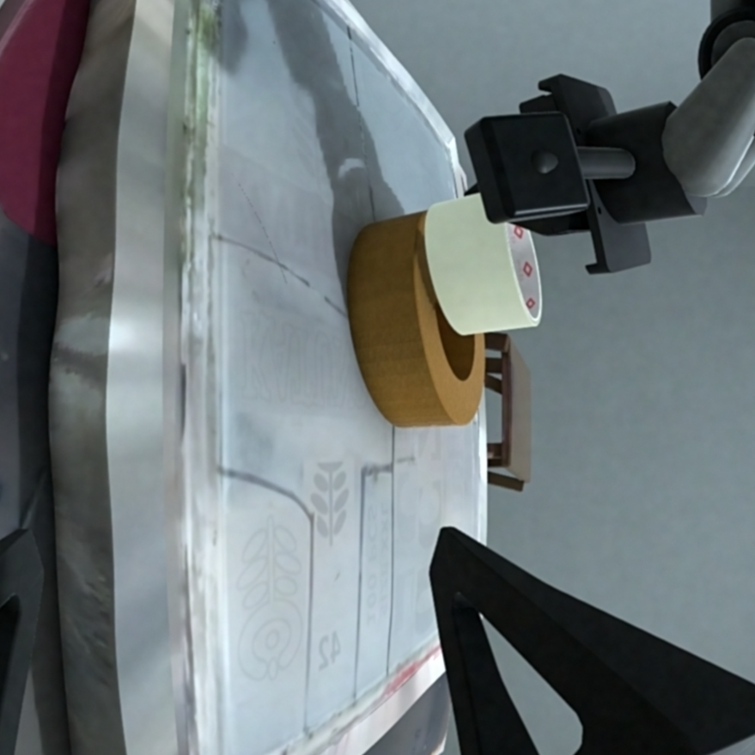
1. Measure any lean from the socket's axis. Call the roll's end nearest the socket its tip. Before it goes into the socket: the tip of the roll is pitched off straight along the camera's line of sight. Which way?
Away from the lens
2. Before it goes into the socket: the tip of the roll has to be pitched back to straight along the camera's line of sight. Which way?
Toward the lens
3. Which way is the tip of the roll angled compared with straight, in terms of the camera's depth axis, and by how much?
Away from the camera, 2°
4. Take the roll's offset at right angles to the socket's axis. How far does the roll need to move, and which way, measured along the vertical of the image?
31 mm toward the bottom
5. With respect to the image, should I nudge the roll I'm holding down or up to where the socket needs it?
down
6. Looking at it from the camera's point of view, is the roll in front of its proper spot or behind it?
front
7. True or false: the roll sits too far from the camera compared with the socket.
False
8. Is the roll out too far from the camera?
No
